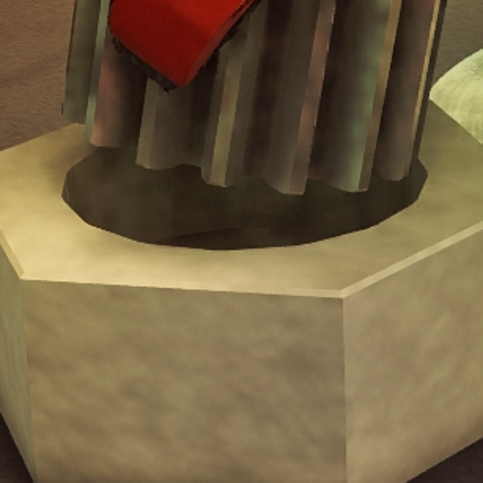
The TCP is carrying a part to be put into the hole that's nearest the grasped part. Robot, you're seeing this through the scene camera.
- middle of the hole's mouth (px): (244, 178)
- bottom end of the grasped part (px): (239, 132)
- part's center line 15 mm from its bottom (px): (258, 9)
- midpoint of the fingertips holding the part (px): (243, 49)
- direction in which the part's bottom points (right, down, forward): [-0.15, 0.91, 0.38]
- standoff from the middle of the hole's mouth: 5.8 mm
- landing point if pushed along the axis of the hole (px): (241, 178)
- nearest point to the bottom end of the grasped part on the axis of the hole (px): (242, 132)

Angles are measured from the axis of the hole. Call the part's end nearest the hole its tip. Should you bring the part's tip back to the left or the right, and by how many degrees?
The right, 10.8°

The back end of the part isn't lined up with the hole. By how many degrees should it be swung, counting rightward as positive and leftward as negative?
-10.8°

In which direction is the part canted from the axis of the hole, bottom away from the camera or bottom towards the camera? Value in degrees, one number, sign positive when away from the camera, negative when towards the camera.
-2.6

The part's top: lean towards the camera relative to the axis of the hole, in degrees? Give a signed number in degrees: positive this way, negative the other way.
-2.6

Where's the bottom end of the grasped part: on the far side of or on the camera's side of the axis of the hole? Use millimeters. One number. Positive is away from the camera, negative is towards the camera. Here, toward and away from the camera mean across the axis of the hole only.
0.0
